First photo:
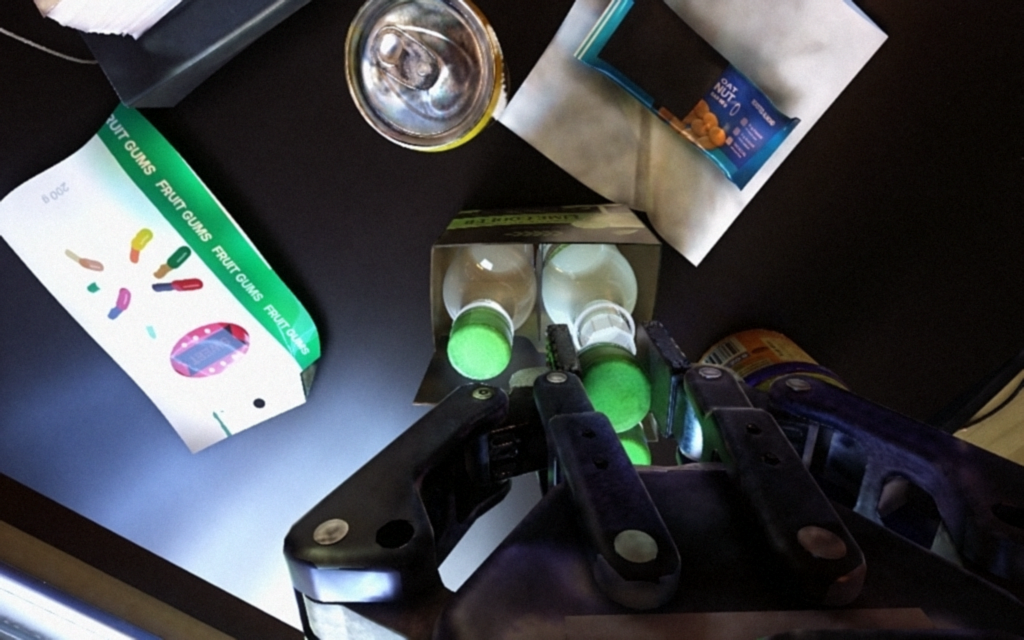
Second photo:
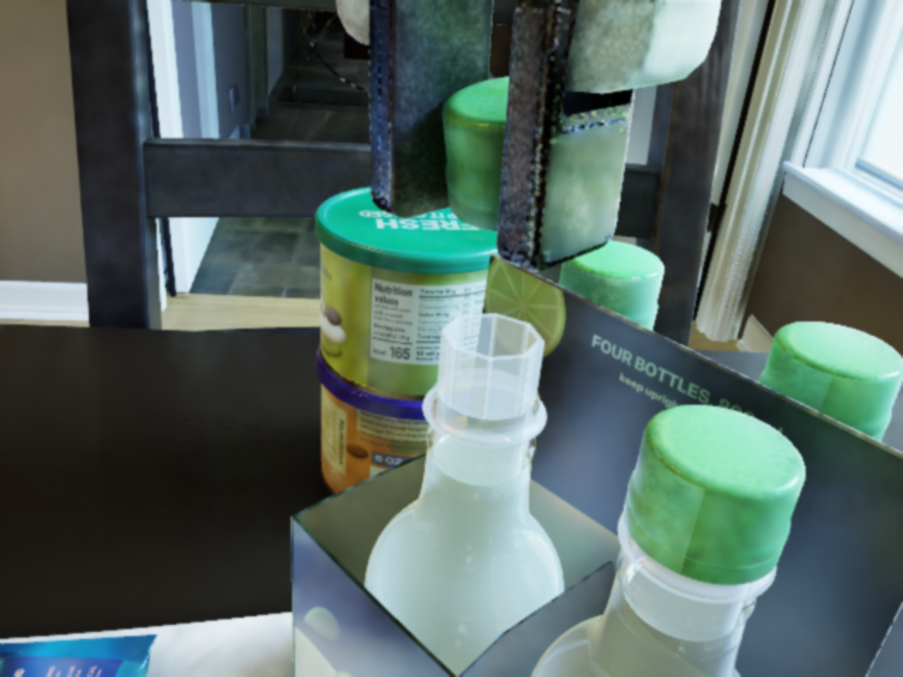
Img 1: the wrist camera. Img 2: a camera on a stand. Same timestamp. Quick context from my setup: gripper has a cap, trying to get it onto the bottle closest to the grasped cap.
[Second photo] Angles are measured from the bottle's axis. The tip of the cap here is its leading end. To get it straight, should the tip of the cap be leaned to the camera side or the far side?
Lean it 8.6° to the camera side.
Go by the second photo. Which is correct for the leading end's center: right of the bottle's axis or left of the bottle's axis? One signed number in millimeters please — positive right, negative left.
+2.7
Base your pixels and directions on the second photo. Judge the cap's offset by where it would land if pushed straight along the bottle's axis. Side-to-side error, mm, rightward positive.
2.7 mm
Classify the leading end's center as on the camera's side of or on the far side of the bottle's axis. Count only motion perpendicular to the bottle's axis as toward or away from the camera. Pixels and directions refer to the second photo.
Camera's side
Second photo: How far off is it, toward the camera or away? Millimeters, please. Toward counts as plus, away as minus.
+8.8 mm
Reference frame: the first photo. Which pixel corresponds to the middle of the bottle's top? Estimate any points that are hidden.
(610, 350)
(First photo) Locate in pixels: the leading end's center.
(602, 378)
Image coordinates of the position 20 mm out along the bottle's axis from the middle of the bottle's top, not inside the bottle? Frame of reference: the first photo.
(618, 374)
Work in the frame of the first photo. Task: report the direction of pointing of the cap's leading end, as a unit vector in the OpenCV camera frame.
[0.00, -0.18, 0.98]
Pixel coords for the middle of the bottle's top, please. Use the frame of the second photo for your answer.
(492, 335)
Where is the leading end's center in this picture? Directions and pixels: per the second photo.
(523, 197)
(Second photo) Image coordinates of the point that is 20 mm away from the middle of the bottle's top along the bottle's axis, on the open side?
(503, 242)
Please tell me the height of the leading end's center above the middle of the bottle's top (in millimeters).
31.9 mm
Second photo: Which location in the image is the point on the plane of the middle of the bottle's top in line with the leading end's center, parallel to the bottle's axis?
(503, 358)
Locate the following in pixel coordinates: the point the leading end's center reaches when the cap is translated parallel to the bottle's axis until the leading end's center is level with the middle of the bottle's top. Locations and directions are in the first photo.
(590, 338)
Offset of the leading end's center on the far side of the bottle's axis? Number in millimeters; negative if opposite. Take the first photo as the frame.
-7.3
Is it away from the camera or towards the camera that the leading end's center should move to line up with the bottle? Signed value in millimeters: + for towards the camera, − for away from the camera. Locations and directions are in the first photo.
-7.3
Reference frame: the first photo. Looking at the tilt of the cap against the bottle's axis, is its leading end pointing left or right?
Left
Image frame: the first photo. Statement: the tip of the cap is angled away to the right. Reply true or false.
false
